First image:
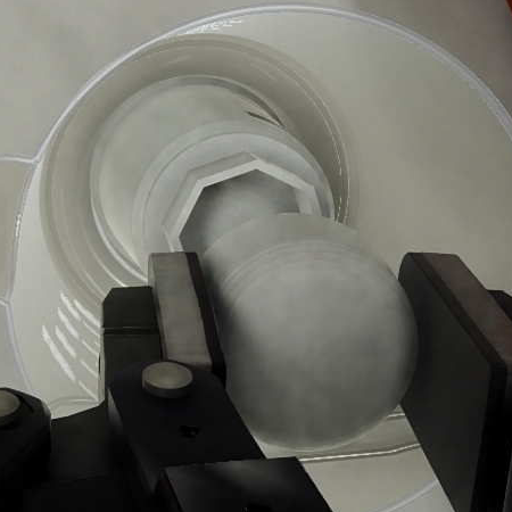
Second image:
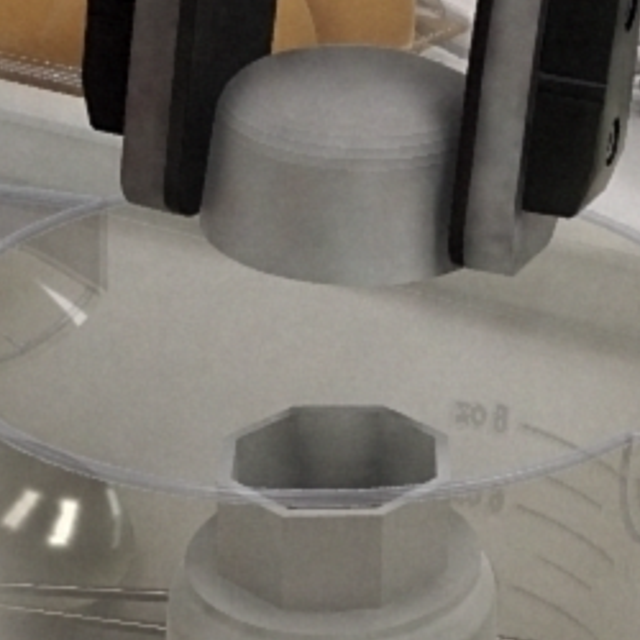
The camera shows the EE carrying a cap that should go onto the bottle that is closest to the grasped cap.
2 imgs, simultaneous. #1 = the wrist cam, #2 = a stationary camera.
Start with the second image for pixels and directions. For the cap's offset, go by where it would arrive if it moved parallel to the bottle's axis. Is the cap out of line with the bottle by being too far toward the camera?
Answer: No
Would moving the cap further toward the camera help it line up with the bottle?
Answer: Yes
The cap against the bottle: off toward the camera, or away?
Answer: away
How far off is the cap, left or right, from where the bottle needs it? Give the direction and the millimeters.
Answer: 1.4 mm right
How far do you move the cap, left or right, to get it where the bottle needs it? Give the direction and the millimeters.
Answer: 1.4 mm left
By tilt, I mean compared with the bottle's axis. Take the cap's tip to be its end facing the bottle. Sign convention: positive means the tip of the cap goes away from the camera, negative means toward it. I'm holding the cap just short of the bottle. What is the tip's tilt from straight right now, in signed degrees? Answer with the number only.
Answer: 3
